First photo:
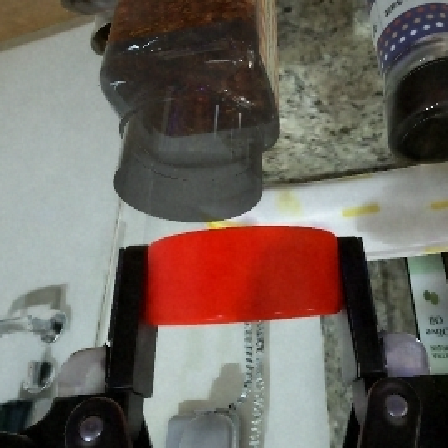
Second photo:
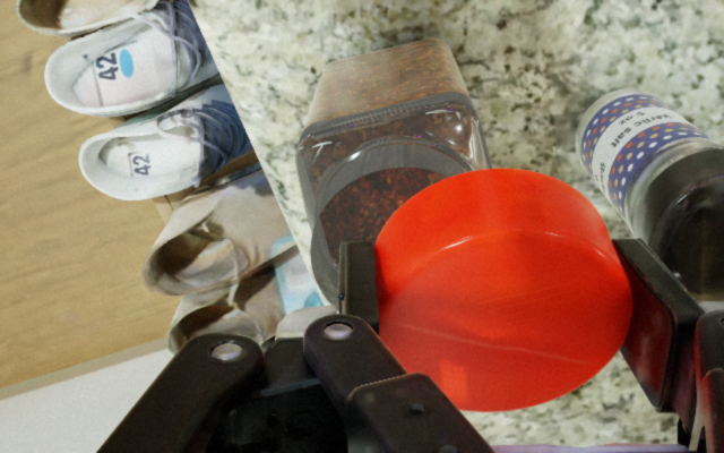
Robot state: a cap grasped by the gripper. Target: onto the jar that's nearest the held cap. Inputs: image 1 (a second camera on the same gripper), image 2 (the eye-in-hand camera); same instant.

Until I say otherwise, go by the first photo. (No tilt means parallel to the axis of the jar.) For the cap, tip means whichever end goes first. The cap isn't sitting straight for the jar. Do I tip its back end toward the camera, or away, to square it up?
Toward
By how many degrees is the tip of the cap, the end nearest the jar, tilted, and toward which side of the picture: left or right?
3.8° to the left
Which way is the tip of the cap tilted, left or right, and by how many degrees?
Left, 3.8 degrees
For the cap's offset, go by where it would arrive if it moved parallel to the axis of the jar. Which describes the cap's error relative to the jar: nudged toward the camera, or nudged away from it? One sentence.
It's nudged toward the camera.
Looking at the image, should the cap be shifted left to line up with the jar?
Yes
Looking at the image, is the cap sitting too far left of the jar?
No
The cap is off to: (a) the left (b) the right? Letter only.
b
